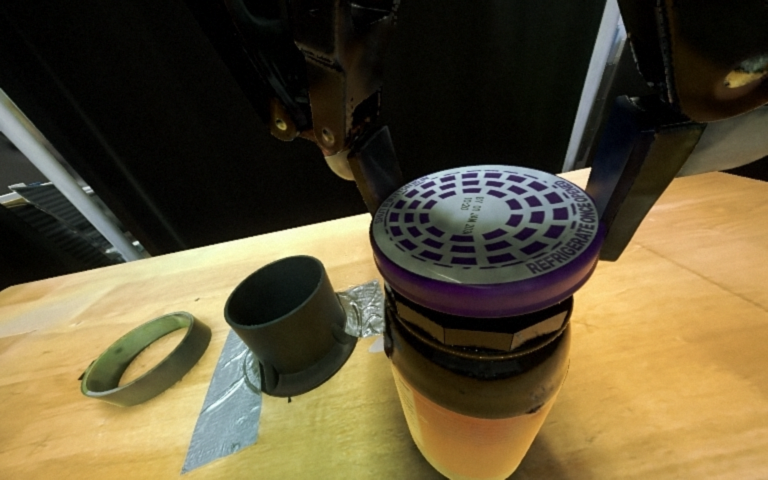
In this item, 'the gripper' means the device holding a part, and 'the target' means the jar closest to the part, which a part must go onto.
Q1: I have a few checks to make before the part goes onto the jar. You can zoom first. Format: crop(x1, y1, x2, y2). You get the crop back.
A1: crop(280, 100, 660, 480)
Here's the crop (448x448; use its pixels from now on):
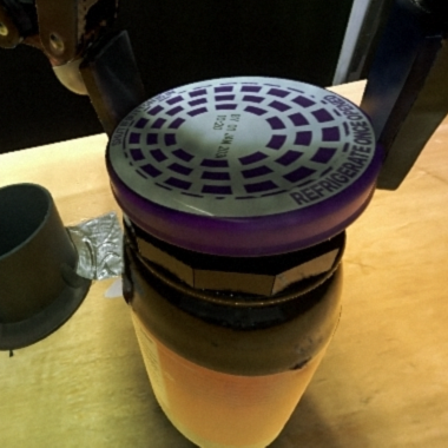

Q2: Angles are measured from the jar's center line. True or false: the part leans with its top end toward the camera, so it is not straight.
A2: True

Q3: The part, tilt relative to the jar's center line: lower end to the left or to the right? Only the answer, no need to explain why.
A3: Right

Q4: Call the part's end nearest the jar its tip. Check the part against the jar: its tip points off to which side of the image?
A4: Right

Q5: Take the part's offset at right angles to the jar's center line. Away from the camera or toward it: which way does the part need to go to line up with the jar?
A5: toward

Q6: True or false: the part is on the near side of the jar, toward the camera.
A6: False

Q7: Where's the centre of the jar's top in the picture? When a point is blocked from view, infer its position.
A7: (221,181)

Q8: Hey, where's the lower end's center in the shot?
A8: (221,154)

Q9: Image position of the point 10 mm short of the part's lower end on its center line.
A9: (220,125)

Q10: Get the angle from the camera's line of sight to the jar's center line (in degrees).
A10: 52°

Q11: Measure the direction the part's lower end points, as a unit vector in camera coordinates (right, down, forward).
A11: [0.23, 0.76, 0.60]

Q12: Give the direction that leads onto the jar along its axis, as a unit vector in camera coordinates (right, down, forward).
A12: [0.17, 0.82, 0.55]

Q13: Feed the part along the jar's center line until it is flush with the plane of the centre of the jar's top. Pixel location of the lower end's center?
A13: (220,172)

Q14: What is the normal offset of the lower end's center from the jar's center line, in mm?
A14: 4.4 mm
